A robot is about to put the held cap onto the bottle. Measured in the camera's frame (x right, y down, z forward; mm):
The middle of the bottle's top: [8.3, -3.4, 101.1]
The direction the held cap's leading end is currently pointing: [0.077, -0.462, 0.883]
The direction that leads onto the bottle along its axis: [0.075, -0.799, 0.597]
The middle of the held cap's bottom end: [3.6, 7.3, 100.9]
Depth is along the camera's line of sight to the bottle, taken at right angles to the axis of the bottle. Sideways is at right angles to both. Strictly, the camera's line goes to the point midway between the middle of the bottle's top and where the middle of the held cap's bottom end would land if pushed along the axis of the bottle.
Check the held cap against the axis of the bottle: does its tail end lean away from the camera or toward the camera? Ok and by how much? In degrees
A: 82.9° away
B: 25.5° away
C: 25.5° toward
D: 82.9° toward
C
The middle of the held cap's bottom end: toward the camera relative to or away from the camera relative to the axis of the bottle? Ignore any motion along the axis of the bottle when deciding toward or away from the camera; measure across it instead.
Away
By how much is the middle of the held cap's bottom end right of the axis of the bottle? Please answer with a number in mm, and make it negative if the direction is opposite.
-4.2
